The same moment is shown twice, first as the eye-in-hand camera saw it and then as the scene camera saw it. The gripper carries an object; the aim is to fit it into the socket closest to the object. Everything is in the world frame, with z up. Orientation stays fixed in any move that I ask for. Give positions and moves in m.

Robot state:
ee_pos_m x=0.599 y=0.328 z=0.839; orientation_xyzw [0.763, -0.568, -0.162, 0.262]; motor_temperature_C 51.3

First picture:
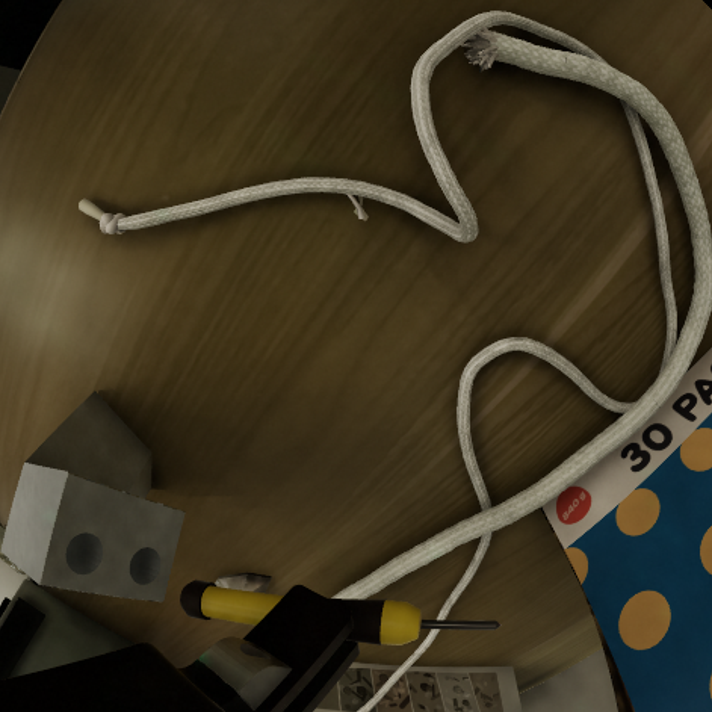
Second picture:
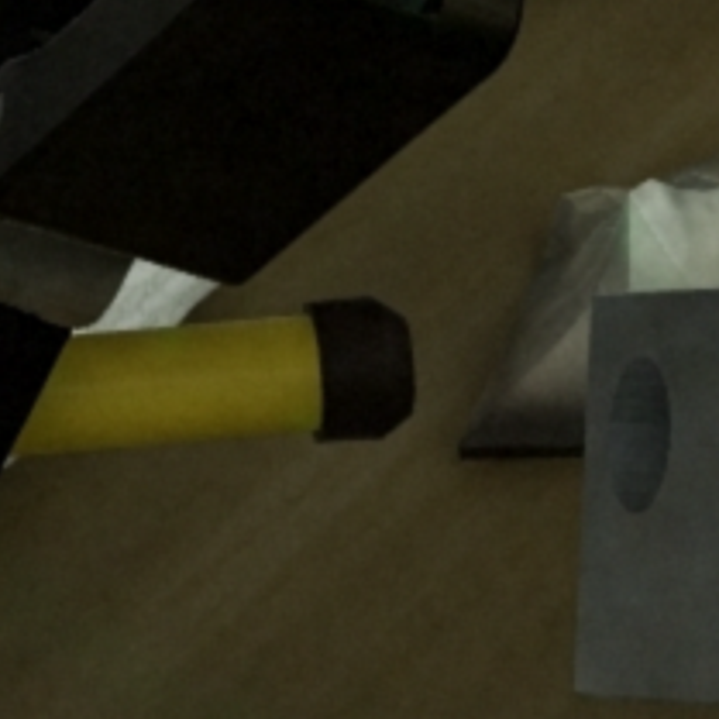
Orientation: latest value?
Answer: [0.763, -0.568, -0.162, 0.262]
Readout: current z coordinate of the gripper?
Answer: 0.839 m
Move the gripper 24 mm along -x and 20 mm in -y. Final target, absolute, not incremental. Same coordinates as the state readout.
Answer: x=0.575 y=0.308 z=0.839
